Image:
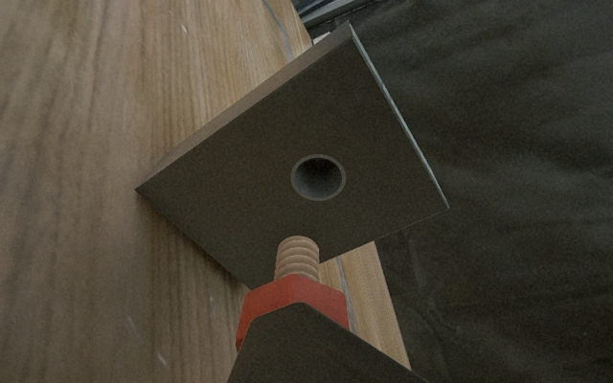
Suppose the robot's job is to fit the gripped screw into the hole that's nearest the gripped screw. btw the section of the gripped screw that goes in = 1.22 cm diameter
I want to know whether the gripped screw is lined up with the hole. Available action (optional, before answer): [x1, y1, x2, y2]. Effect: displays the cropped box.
[180, 110, 430, 360]
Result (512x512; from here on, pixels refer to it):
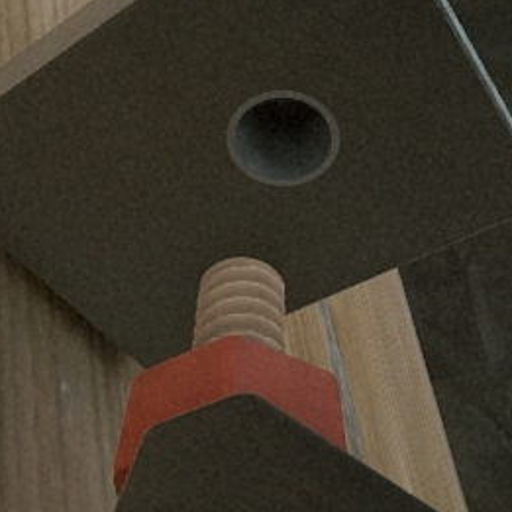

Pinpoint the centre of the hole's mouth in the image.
[282, 140]

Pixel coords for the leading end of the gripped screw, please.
[242, 285]

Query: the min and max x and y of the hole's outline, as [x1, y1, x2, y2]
[234, 98, 331, 179]

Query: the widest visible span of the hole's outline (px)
98 px

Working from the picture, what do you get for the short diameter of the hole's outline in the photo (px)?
82 px

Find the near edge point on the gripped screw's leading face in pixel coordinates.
[244, 253]

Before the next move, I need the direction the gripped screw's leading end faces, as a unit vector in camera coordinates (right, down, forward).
[0.01, -0.53, 0.85]

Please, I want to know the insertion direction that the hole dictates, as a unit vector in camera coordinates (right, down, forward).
[0.06, -0.57, 0.82]

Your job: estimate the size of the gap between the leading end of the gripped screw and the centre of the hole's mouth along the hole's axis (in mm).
33.2 mm

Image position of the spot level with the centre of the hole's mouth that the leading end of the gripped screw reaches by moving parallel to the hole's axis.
[256, 156]

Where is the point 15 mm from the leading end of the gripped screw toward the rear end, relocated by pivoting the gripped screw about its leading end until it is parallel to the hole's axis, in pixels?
[232, 371]

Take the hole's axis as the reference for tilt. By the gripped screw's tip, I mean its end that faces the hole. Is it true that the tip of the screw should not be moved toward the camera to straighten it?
No

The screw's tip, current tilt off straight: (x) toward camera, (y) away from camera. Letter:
y

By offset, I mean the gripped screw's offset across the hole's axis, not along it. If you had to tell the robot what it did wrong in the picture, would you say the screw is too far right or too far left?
I'd say it's too far left.

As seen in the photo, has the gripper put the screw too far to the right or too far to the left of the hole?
It has put it too far to the left.

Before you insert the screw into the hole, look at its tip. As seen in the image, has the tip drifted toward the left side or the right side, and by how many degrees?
The left side, 2.7 degrees

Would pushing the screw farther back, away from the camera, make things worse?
Yes

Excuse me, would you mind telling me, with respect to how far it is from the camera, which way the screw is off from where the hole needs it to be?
Too far from the camera

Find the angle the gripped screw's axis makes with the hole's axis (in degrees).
4.2°
